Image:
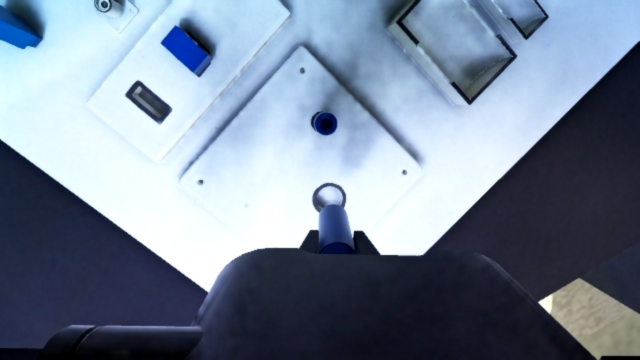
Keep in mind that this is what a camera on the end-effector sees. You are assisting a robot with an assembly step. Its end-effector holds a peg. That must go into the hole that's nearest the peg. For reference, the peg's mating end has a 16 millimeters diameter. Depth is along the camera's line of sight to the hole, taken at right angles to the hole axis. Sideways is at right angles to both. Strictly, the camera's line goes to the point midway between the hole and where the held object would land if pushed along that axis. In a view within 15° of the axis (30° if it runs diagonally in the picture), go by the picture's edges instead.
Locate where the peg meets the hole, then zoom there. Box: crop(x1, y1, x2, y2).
crop(290, 160, 400, 270)
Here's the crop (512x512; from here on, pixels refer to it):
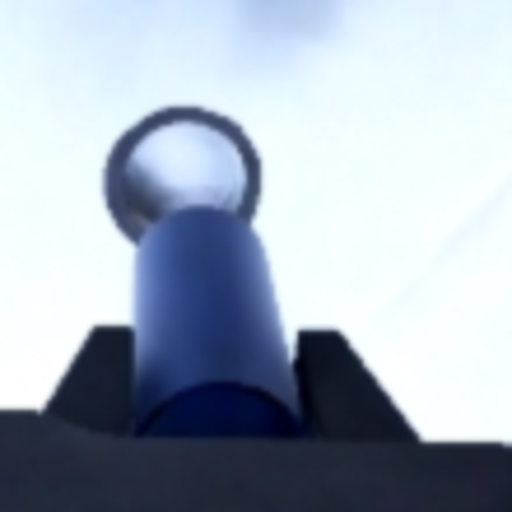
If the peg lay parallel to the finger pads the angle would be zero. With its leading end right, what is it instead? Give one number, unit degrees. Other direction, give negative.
0
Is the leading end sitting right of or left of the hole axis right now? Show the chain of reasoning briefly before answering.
Leading end at (200, 269), hole at (184, 183)
Gap along the axis ≈ 35.1 mm
Pushed straight in, it lands at (163, 186)
Its miss has a component of 20.5 px left
Scale that way ≈ 7.3 px/mm
Offset = 20.5 / 7.3 = 2.8 mm
Answer: left
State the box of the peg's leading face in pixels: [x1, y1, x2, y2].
[132, 204, 269, 333]
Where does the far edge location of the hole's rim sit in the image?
(210, 237)
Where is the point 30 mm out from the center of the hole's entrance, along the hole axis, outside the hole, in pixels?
(219, 252)
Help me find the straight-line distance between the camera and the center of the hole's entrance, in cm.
23.0 cm
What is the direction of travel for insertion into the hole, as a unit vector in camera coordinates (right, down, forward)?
[-0.11, -0.22, 0.97]
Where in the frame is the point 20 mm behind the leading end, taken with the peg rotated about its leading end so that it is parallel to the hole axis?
(228, 331)
